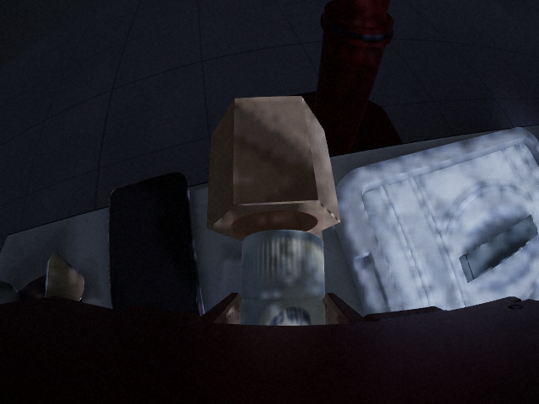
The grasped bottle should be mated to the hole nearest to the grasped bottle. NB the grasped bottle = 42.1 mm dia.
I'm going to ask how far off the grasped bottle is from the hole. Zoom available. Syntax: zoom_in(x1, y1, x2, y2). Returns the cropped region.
zoom_in(180, 160, 350, 330)
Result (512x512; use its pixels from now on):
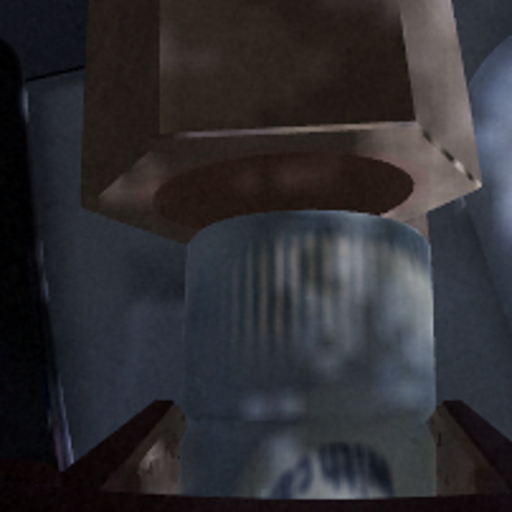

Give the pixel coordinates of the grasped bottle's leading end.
[308, 241]

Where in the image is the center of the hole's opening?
[283, 200]

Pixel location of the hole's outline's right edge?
[413, 190]

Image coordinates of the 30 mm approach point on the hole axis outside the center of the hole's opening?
[294, 374]

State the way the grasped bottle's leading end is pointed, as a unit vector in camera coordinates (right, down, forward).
[0.01, -0.92, 0.39]

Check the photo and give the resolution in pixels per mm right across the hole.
5.8

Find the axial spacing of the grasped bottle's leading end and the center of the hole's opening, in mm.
6.5

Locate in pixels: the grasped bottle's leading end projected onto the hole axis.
[286, 236]

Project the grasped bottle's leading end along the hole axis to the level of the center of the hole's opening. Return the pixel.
[306, 206]

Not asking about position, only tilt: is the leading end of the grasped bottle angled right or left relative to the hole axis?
Right

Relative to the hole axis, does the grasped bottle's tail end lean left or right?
Left

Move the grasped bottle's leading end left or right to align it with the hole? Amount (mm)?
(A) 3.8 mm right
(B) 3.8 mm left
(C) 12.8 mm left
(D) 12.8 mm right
B

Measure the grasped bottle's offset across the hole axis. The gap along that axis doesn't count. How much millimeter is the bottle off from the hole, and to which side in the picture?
3.8 mm to the right

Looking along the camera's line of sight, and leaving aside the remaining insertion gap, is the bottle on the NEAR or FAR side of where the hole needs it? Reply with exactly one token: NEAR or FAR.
FAR

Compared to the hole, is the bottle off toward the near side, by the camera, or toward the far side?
Toward the far side, 4.6 mm.

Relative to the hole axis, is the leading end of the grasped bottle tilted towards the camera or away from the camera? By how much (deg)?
0°
